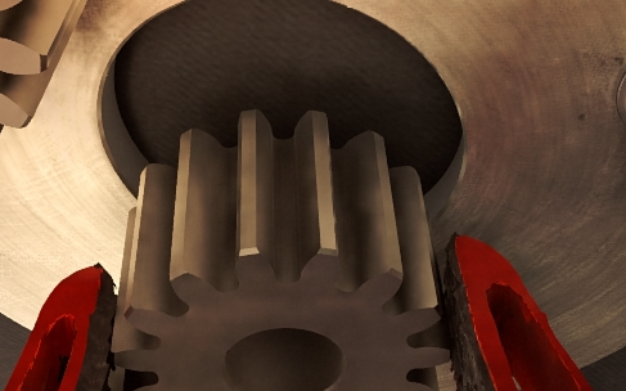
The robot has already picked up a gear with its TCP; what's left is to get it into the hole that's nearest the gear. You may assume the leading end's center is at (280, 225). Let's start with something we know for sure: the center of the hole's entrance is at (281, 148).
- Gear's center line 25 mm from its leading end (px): (284, 364)
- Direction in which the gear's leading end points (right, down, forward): [-0.07, -0.72, 0.69]
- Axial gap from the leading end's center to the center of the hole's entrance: 0.56 cm
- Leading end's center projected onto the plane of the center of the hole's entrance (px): (285, 197)

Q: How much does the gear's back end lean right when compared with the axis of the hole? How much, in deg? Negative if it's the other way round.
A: 9

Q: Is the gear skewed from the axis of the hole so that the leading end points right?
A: No

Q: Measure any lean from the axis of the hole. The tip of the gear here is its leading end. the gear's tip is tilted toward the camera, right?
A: no

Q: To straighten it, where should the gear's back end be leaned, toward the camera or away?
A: It should be leaned away from the camera.

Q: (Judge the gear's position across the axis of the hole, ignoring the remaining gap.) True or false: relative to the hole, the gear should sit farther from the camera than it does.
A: False

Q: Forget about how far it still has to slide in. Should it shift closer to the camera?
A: Yes
